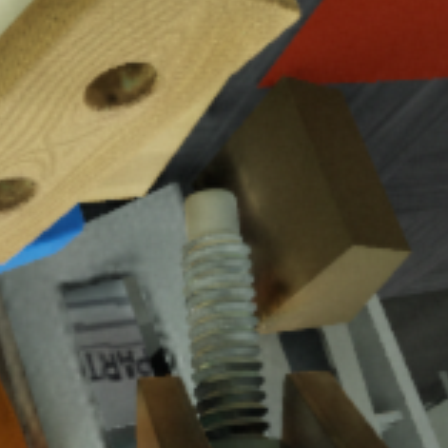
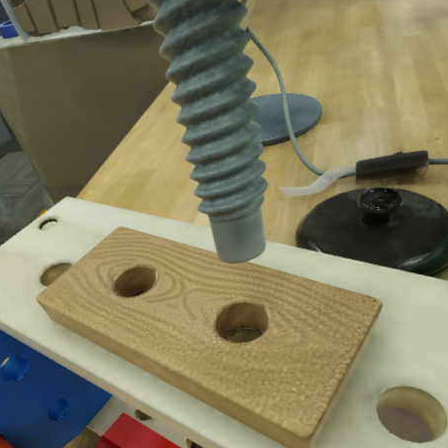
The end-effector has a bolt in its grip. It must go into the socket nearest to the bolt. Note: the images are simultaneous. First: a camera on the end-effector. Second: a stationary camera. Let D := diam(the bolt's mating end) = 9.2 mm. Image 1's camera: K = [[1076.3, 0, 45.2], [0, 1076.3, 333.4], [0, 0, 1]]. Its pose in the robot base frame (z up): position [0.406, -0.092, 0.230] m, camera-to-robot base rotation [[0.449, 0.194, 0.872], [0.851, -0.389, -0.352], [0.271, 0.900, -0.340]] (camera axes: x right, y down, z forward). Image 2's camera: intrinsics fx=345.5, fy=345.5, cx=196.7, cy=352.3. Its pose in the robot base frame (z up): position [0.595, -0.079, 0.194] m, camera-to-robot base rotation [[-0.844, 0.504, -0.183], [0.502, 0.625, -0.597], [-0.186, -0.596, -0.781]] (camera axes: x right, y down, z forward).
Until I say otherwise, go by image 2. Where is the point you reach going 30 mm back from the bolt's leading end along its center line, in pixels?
[200, 21]

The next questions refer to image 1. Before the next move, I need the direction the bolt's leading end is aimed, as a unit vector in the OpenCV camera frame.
[-0.05, -0.95, 0.30]

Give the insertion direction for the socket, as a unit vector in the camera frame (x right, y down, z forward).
[-0.27, -0.90, 0.34]

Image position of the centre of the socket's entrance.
[121, 87]

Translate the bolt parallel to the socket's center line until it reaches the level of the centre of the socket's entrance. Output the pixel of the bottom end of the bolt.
[162, 73]

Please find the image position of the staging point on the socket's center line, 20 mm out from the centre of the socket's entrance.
[157, 186]

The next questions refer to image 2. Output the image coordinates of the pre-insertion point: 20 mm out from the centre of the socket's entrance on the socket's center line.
[233, 253]

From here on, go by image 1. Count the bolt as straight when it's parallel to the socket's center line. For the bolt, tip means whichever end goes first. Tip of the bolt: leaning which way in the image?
Right

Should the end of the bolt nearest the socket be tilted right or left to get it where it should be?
left

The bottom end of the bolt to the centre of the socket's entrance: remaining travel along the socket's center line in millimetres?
25 mm

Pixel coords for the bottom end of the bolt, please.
[209, 198]

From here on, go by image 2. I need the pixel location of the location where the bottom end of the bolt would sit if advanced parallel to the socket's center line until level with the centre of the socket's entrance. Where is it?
[251, 342]

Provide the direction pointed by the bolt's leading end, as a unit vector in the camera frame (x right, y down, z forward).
[0.25, 0.75, 0.61]

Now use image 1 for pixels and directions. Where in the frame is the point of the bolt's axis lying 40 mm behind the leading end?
[233, 436]

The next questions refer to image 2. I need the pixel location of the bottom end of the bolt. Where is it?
[241, 253]

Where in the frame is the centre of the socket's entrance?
[241, 320]
